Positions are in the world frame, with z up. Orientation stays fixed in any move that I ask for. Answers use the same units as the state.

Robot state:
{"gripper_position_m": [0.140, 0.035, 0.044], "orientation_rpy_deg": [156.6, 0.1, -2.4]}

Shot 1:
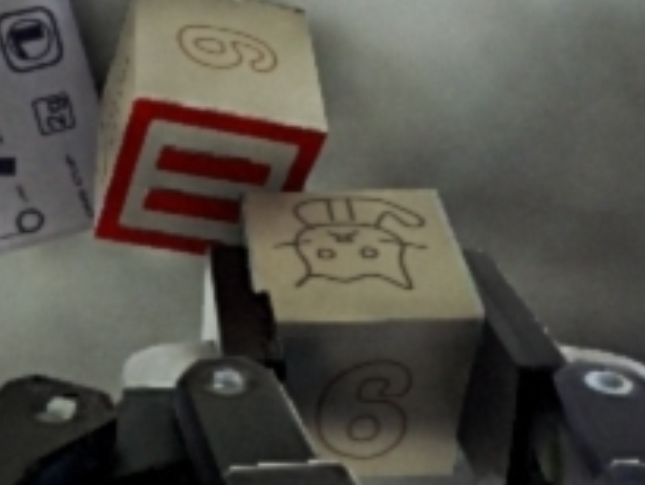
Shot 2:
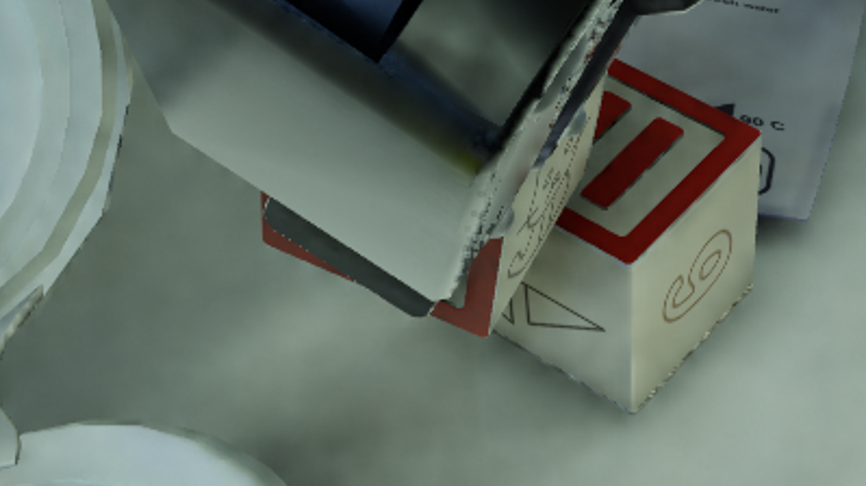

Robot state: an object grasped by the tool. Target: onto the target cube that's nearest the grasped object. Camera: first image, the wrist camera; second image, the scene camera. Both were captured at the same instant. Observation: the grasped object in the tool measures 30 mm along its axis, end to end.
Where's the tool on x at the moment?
0.140
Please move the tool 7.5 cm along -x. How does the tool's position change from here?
[-0.075, 0.000, 0.000]
